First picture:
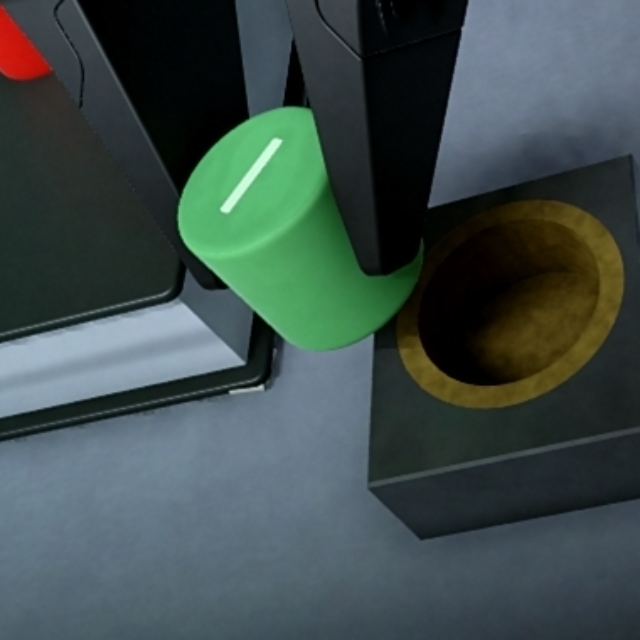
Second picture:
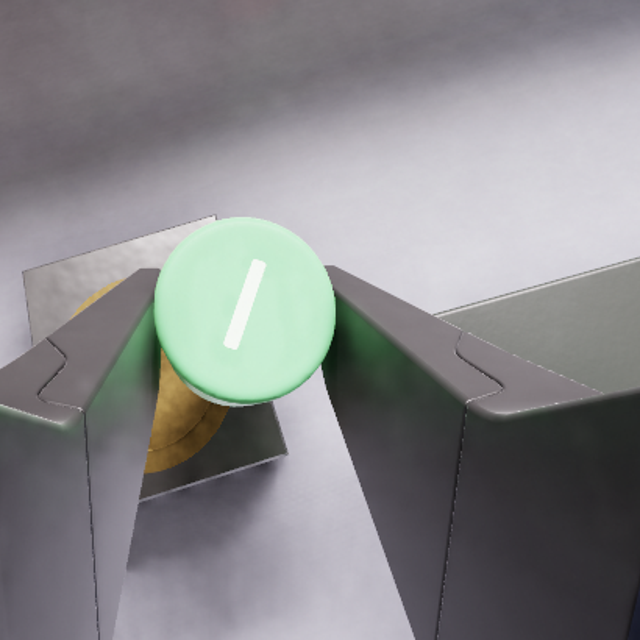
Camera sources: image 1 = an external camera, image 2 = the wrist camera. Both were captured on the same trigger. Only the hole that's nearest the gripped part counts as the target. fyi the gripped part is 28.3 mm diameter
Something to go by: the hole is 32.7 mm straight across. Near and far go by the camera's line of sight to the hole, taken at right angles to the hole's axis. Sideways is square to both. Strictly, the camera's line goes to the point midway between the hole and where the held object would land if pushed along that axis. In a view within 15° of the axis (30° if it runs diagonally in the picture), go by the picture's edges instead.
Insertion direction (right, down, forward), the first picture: [0.38, 0.56, 0.74]
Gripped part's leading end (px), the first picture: [350, 280]
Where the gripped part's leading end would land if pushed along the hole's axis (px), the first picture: [390, 327]
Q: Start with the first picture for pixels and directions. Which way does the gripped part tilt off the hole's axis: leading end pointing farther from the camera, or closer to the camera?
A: Closer
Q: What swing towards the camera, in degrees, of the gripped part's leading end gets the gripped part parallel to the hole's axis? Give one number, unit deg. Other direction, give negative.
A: -5
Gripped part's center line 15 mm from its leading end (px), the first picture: [300, 227]
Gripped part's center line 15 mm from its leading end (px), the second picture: [239, 316]
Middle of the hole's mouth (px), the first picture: [507, 299]
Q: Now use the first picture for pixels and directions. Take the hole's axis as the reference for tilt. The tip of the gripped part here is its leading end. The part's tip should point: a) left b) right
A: a
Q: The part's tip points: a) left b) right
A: b
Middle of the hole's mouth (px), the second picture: [143, 367]
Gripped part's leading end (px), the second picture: [234, 328]
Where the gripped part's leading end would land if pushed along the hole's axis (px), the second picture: [237, 338]
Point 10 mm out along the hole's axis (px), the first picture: [484, 266]
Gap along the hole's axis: 15.1 mm
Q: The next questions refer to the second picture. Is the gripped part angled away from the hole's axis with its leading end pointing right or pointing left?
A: Left
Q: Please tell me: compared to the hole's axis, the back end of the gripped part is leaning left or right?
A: Right
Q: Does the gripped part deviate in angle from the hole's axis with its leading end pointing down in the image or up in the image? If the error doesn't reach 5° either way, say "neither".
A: neither
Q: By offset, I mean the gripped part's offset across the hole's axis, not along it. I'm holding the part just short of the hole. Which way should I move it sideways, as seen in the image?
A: Left.
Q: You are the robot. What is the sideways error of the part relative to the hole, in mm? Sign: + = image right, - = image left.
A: +20.7 mm
